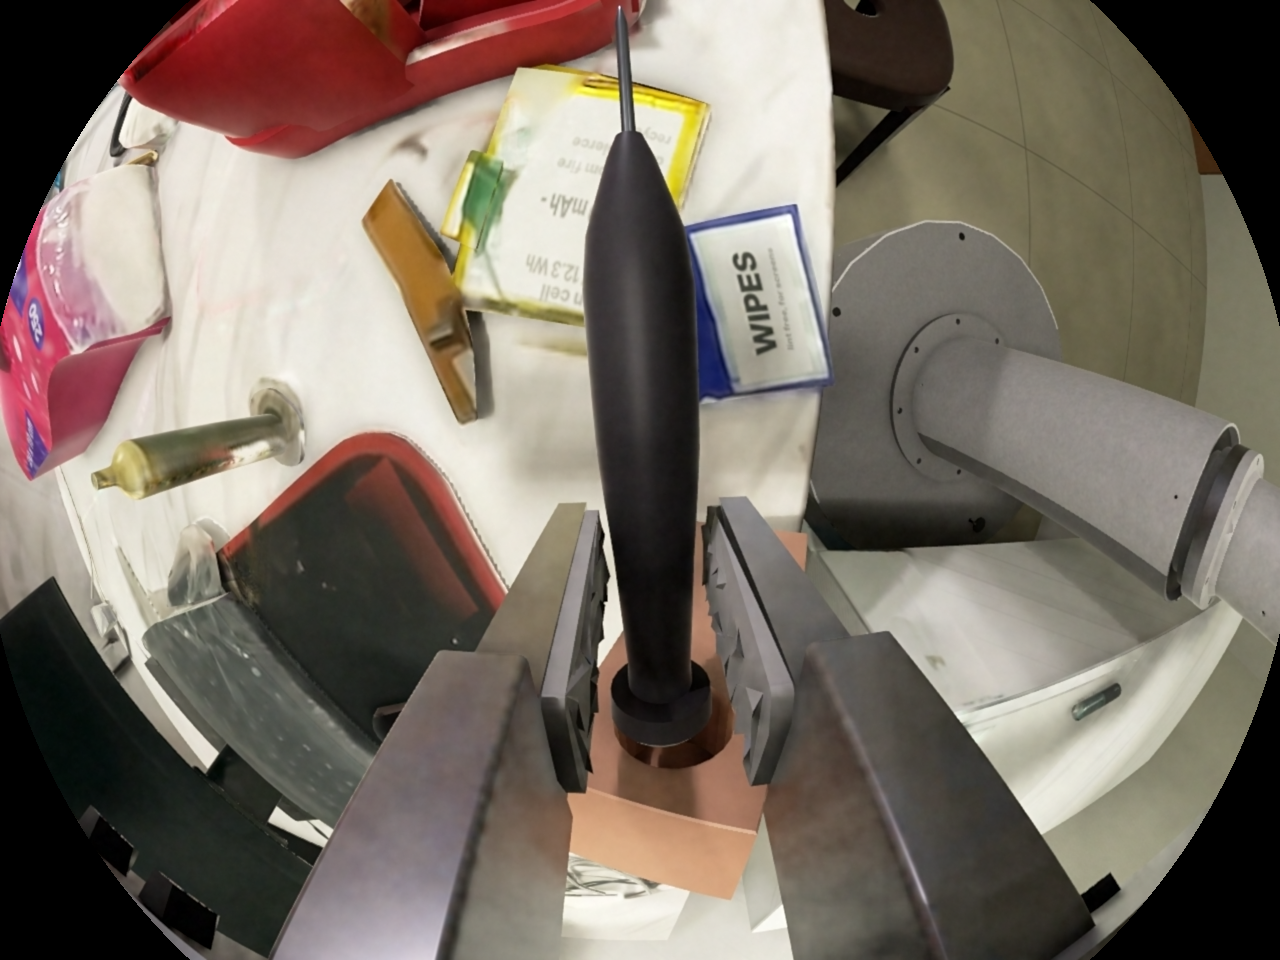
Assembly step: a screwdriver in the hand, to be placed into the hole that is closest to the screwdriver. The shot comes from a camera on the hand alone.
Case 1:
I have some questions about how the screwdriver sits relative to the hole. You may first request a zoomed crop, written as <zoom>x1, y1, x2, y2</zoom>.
<zoom>430, 300, 970, 840</zoom>
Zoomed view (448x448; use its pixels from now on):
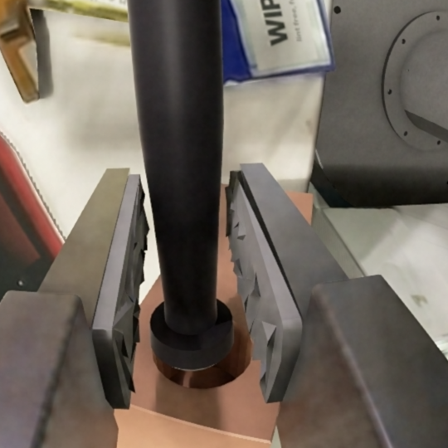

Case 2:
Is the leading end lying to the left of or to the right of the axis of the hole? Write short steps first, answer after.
Leading end at (192, 344), hole at (202, 348)
Gap along the axis ≈ 2.6 mm
Pushed straight in, it lands at (192, 350)
Its miss has a component of 9.9 px left
Scale that way ≈ 4.28 px/mm
Offset = 9.9 / 4.28 = 2.3 mm
Answer: Left

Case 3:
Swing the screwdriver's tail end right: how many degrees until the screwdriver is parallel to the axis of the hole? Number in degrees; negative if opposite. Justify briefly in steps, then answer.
Leading end at (192, 344)
50 mm back along its center line: (181, 134)
If it were straight, that would be at (185, 136)
The difference has a component of 4.4 px left
At about 6.18 px/mm, that's 4.4 / 6.18 = 0.7 mm
Its tail end leans asin(0.7 / 50) = 1° that way, so its leading end points right
Answer: 1

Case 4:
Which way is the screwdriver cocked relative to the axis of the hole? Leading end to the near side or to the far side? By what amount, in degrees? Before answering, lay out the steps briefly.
Leading end at (192, 344)
50 mm back along its center line: (181, 134)
If it were straight, that would be at (185, 136)
The difference has a component of 2.5 px to the far side
At about 2.02 px/mm, that's 2.5 / 2.02 = 1.2 mm
Its tail end leans asin(1.2 / 50) = 1° that way, so its leading end points to the near side
Answer: Near side, 1°

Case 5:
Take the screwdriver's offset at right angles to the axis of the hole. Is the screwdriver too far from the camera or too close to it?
Too close to the camera, by 0.7 mm.

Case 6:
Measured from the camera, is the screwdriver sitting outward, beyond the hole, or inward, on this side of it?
Inward
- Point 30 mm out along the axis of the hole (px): (201, 248)
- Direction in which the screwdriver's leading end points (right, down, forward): [0.06, 0.94, 0.33]
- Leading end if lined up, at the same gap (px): (202, 341)
